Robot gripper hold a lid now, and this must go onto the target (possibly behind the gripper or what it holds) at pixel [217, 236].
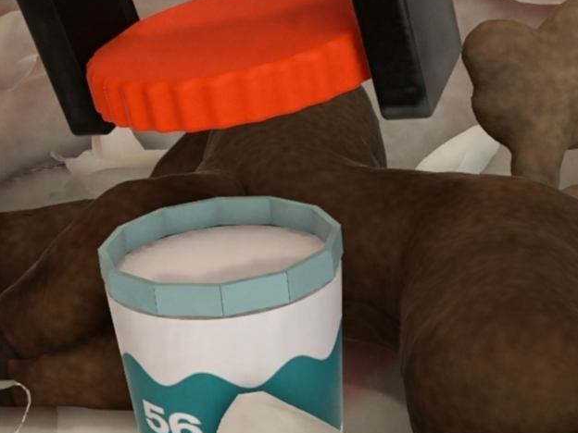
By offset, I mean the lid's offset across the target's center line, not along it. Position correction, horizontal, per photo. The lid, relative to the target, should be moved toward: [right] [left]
Left
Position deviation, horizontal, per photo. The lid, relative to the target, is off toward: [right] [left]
Right
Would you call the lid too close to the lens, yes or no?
Yes
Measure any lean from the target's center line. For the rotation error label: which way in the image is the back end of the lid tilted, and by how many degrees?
Left, 7°
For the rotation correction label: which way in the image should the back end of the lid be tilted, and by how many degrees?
Right, 7°
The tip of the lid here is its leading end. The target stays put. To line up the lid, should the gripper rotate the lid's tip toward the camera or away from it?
Rotate the tip 5° toward the camera.
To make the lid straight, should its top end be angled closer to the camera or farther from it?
It should be angled farther from the camera.
